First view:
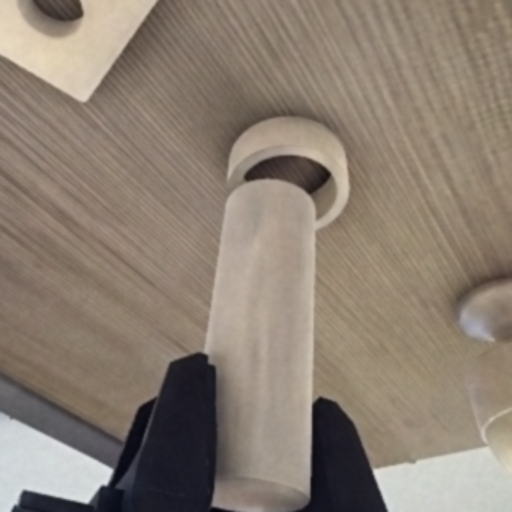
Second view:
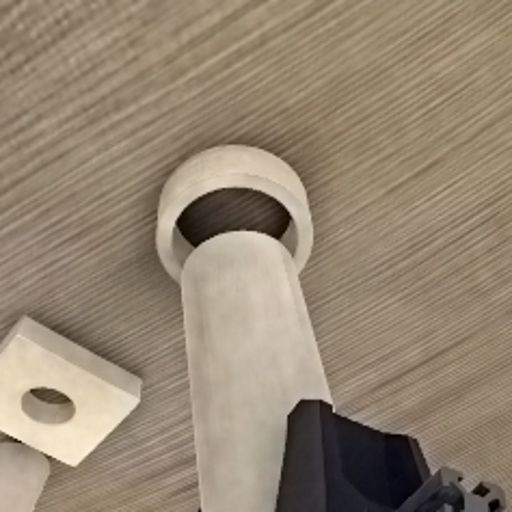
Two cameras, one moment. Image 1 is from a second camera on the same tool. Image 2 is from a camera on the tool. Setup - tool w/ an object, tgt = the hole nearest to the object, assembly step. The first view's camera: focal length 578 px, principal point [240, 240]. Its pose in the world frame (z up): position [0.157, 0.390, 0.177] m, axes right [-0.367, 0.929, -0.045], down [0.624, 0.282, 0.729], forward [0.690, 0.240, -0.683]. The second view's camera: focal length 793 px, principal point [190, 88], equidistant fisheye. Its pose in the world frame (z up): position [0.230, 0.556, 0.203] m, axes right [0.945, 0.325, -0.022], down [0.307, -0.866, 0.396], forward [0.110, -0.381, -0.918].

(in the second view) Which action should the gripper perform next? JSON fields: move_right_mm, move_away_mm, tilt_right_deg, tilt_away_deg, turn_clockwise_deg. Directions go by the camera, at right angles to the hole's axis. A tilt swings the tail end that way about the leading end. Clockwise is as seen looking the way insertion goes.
{"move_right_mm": -0.4, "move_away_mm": -5.6, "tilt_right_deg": -5, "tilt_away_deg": -3, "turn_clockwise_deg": 0}
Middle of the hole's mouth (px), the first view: [287, 194]
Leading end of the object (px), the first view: [270, 208]
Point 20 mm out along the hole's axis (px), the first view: [288, 237]
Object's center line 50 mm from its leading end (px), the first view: [259, 344]
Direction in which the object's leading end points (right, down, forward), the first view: [0.09, -0.78, 0.61]
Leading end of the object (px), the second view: [237, 274]
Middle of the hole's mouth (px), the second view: [234, 242]
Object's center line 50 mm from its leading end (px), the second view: [265, 423]
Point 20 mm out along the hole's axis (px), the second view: [236, 289]
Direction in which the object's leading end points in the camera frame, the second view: [-0.07, -0.44, 0.90]
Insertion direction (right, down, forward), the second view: [0.02, -0.40, 0.92]
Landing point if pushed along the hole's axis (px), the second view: [236, 259]
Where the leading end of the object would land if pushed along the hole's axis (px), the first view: [270, 194]
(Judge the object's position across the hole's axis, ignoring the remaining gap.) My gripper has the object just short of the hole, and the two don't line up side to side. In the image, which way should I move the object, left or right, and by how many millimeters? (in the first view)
Right, 5.6 mm
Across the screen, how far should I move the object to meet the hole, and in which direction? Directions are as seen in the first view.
5.6 mm to the right
